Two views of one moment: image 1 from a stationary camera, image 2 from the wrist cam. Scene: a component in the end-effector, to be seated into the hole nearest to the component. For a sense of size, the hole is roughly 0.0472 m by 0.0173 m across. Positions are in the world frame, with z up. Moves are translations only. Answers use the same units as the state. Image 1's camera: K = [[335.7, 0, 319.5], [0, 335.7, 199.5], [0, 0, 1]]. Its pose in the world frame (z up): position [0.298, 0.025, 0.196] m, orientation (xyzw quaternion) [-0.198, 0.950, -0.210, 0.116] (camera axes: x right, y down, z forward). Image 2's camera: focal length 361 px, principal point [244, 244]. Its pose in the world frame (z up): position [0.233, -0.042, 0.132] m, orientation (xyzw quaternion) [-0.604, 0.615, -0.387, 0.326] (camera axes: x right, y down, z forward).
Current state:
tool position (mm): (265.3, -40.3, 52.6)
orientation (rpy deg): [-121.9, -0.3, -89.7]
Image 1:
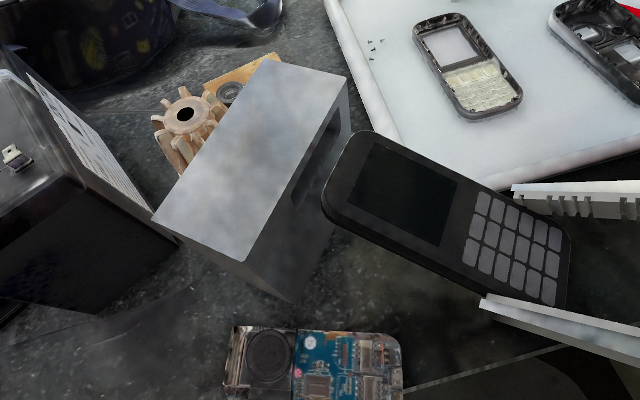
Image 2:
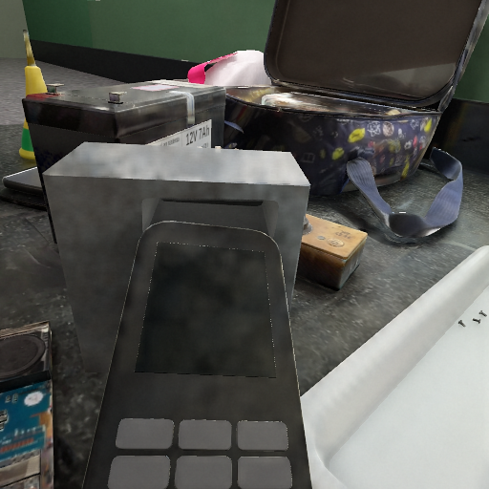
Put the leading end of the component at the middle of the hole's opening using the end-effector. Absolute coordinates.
(272.6, -39.9, 55.7)
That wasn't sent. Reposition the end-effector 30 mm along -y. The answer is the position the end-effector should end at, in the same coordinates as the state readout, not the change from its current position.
(265.3, -70.3, 52.6)
